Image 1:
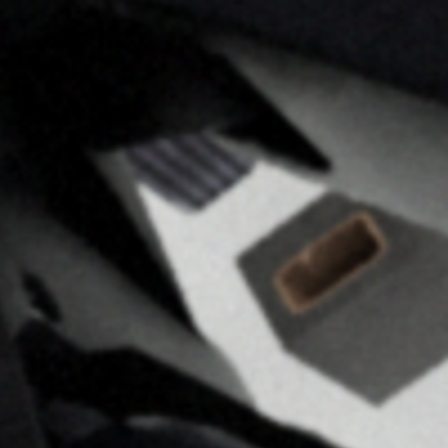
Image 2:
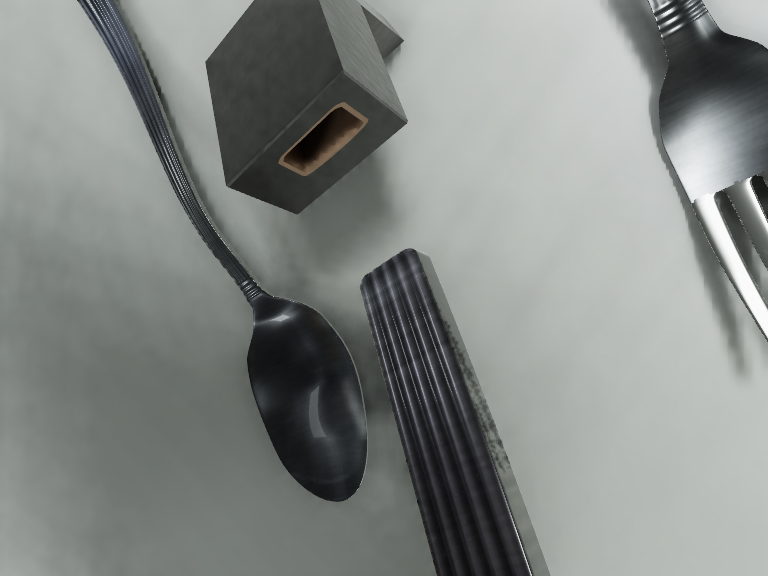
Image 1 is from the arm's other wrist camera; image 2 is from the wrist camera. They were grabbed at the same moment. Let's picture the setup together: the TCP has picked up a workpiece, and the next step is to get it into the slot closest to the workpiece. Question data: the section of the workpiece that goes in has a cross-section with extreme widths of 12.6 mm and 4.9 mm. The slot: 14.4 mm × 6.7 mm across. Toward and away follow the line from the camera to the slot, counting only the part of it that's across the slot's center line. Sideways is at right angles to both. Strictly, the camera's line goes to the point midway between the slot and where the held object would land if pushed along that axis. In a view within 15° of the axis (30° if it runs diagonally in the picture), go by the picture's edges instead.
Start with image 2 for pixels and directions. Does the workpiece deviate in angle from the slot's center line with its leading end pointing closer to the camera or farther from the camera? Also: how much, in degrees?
1° closer

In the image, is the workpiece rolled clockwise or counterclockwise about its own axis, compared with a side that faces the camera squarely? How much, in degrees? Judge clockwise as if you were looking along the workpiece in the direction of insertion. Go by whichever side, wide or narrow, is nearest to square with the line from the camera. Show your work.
Across its leading end, its midline runs from (365, 282) to (421, 246)
Square to the camera, that would run from (355, 277) to (428, 254)
So it's rolled about 32° counterclockwise
So: 32° counterclockwise

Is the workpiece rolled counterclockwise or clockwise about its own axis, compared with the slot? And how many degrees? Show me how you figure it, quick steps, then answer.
Across its leading end, its midline runs from (365, 282) to (421, 246)
Matched to the slot, that would run from (364, 282) to (421, 247)
So it's rolled about 1° counterclockwise
So: 1° counterclockwise

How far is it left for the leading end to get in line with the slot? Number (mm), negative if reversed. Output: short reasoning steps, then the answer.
Leading end at (391, 265), slot at (322, 142)
Gap along the axis ≈ 24.2 mm
Pushed straight in, it lands at (353, 149)
Its miss has a component of 27.1 px right
Scale that way ≈ 5.79 px/mm
Offset = 27.1 / 5.79 = 4.7 mm
So: 4.7

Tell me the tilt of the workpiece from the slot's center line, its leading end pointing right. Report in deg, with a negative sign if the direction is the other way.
1

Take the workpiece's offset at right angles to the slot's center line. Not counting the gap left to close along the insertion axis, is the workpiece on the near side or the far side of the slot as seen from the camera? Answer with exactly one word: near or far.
far

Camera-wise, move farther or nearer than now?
Nearer

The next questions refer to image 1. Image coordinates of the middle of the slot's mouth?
(329, 262)

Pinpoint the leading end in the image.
(219, 180)

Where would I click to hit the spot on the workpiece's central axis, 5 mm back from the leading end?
(201, 166)

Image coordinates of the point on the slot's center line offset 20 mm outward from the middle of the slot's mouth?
(265, 215)

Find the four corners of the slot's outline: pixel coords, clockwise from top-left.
(276, 273), (360, 213), (383, 251), (298, 311)

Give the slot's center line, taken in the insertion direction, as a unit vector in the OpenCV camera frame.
[0.54, 0.38, 0.75]

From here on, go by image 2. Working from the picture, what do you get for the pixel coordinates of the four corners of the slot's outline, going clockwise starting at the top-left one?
(280, 160), (338, 104), (366, 124), (309, 174)

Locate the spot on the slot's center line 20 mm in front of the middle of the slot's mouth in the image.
(351, 239)

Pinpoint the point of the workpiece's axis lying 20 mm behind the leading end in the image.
(431, 390)

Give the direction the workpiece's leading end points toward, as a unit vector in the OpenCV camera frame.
[-0.26, -0.88, 0.40]

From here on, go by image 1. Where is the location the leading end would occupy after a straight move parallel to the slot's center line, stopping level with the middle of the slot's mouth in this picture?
(298, 238)
